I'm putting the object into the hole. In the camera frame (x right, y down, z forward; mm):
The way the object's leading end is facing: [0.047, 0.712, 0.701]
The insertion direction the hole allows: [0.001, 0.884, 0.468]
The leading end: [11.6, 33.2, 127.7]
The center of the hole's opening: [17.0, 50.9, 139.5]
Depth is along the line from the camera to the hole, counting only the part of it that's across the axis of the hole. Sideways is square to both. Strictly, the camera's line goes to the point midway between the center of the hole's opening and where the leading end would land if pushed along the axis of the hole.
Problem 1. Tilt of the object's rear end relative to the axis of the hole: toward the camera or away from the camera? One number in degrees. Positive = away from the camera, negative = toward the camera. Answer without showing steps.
-17
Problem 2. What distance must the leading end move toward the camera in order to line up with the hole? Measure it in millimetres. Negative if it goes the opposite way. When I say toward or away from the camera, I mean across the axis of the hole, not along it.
-2.9
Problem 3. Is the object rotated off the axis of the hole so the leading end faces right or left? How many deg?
0 degrees
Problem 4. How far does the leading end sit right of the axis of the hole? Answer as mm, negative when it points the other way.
-5.0
